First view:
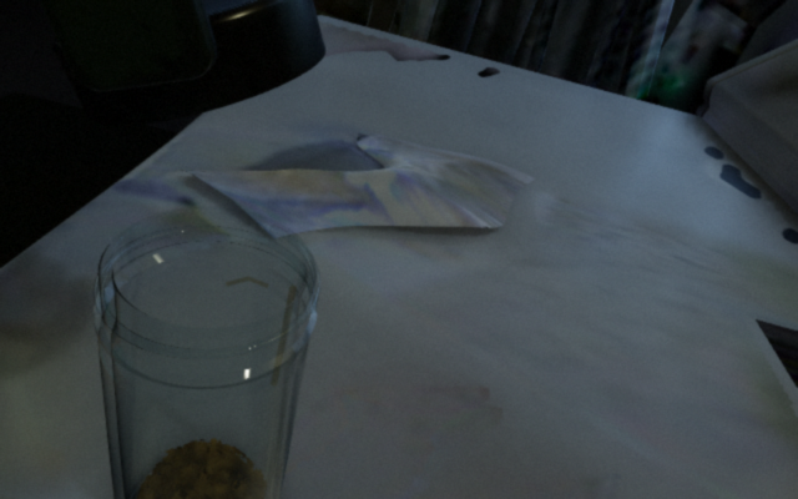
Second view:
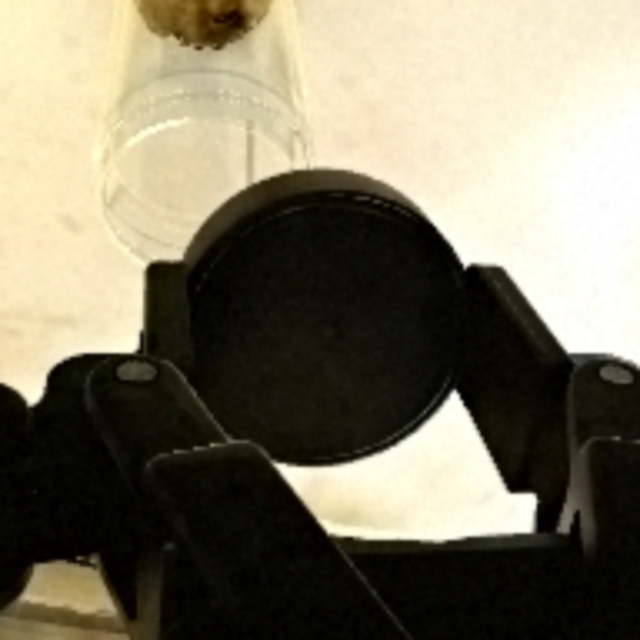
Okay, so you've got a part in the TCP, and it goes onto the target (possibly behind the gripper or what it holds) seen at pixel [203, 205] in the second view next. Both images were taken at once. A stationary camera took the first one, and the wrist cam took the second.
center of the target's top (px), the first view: [214, 259]
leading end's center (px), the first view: [210, 77]
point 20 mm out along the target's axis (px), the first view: [216, 179]
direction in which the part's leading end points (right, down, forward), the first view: [0.18, 0.81, 0.55]
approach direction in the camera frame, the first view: [-0.21, 0.79, 0.57]
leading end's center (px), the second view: [315, 305]
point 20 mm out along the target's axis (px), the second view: [200, 273]
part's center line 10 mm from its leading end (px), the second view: [324, 328]
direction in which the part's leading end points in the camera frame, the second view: [0.01, -0.27, 0.96]
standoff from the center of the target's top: 32 mm
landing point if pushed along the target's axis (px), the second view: [305, 189]
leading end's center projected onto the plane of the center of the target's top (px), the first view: [208, 206]

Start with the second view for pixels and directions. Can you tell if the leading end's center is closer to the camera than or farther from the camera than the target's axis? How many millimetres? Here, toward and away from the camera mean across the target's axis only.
closer, 3 mm

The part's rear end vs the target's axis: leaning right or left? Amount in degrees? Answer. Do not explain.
right, 5 degrees

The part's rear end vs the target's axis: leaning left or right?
right

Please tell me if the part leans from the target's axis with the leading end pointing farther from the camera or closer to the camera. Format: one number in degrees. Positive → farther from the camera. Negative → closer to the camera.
+22

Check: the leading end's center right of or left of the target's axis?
right

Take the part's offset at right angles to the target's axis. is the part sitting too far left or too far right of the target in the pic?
too far right

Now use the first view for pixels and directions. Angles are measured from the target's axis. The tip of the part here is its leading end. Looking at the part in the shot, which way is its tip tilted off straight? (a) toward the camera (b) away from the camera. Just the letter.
a

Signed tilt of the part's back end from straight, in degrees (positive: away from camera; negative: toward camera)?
+8°

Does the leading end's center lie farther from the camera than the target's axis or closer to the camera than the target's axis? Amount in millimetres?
farther, 21 mm
